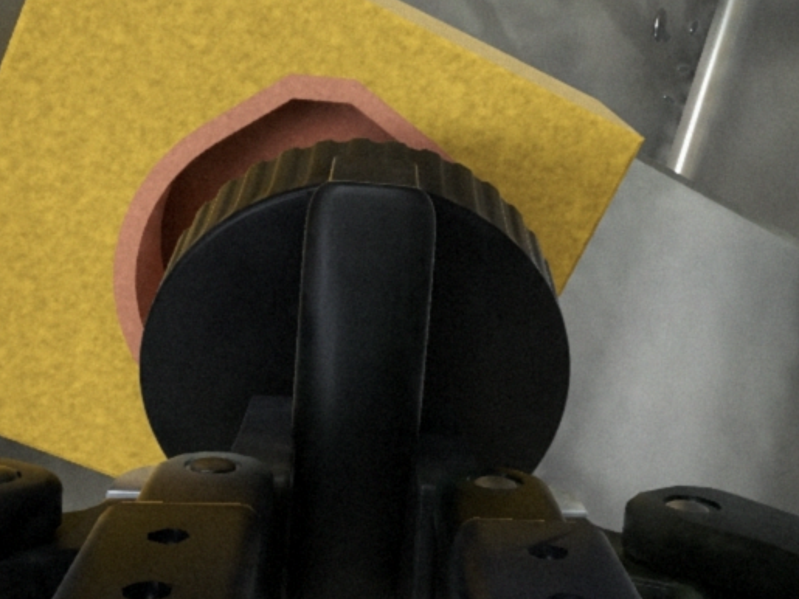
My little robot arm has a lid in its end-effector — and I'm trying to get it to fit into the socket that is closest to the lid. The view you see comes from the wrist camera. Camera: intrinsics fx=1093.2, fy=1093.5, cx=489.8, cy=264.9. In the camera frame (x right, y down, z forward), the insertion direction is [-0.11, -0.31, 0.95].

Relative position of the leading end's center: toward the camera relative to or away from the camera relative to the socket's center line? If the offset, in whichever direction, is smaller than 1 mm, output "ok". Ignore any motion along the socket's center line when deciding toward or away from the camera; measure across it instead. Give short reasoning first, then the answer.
Leading end at (362, 325), socket at (311, 287)
Gap along the axis ≈ 32.0 mm
Pushed straight in, it lands at (362, 268)
Its miss has a component of 22.8 px toward the camera
Scale that way ≈ 4.65 px/mm
Offset = 22.8 / 4.65 = 4.9 mm
Answer: Toward
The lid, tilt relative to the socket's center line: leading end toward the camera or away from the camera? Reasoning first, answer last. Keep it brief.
Leading end at (362, 325)
50 mm back along its center line: (352, 494)
If it were straight, that would be at (361, 460)
The difference has a component of 35.5 px away from the camera
At about 6.69 px/mm, that's 35.5 / 6.69 = 5.3 mm
Its back end leans asin(5.3 / 50) = 6° that way, so its leading end points toward the camera
Answer: Toward
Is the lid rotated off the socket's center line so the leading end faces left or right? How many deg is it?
Right, 1°
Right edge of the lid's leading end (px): (554, 339)
